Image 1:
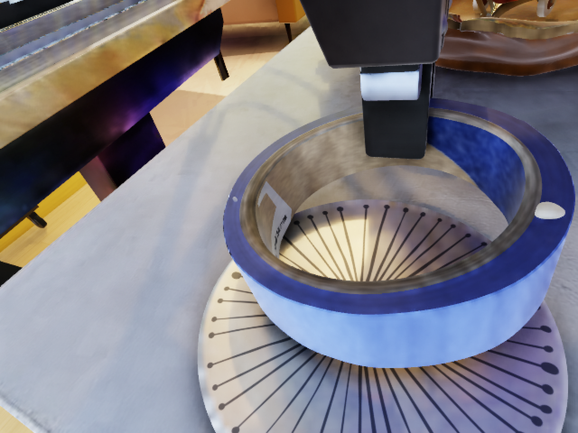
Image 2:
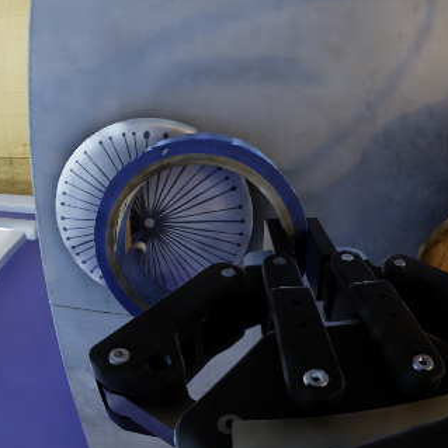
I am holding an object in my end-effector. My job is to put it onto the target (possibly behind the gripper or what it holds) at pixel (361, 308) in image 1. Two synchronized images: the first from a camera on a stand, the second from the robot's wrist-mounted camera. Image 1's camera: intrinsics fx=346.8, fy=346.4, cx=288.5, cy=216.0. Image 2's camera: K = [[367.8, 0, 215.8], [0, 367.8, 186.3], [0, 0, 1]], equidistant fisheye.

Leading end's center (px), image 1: [381, 231]
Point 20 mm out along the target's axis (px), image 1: [359, 268]
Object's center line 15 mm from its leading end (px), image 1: [376, 198]
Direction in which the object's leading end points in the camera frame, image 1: [0.27, 0.72, 0.64]
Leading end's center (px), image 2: [202, 230]
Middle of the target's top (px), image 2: [150, 222]
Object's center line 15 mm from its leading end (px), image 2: [200, 242]
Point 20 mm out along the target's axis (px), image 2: [143, 241]
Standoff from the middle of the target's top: 6.9 mm
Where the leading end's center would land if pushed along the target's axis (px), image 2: [202, 224]
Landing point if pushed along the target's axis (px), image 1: [381, 245]
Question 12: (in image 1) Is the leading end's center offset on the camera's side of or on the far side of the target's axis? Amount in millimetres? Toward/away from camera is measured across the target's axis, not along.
25.9 mm to the far side
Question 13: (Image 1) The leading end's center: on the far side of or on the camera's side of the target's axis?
Far side
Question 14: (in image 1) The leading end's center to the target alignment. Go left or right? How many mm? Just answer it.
6.5 mm left
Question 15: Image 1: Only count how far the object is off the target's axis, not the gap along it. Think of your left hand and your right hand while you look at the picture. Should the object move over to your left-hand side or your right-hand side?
It should move over to the left-hand side.
